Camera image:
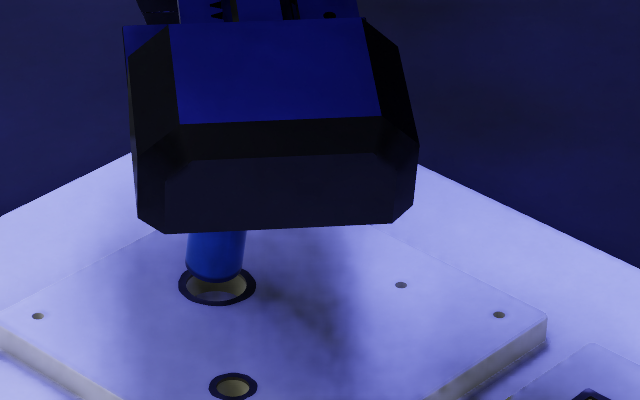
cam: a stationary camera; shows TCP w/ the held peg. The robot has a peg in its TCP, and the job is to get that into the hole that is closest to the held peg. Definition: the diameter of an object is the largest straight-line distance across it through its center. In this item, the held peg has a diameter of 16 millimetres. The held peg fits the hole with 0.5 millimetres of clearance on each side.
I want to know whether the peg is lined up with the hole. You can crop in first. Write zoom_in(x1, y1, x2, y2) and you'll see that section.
zoom_in(120, 190, 290, 360)
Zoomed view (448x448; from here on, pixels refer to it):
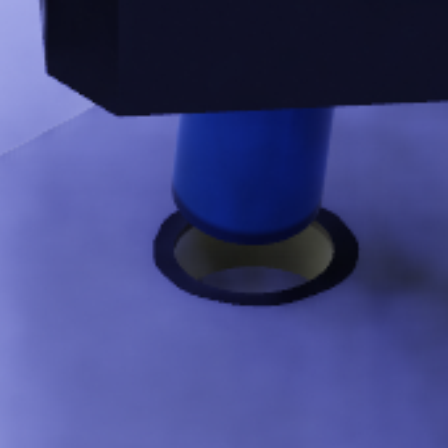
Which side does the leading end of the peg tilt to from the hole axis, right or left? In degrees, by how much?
left, 5 degrees
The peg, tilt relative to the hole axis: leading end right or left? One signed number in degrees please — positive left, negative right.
5
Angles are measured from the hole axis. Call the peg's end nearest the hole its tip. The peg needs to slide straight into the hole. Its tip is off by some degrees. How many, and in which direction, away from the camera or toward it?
12 degrees, away from the camera.
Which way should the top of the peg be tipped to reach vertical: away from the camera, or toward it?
away
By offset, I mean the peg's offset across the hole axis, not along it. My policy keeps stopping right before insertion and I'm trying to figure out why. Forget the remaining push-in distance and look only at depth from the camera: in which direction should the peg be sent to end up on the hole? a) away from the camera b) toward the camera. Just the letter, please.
a
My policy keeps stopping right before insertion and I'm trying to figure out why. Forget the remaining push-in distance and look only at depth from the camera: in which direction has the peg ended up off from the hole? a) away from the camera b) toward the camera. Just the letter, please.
b
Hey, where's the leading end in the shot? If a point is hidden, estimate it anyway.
(246,194)
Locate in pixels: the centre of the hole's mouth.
(253,248)
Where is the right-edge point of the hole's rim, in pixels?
(334,249)
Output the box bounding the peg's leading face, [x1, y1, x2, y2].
[170, 140, 321, 248]
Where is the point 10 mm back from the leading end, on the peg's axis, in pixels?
(254,126)
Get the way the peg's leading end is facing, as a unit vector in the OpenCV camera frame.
[-0.12, 0.72, 0.68]
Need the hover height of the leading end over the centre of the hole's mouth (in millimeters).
9.9 mm
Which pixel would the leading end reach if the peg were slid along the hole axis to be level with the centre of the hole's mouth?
(245,272)
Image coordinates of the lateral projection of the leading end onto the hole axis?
(254,170)
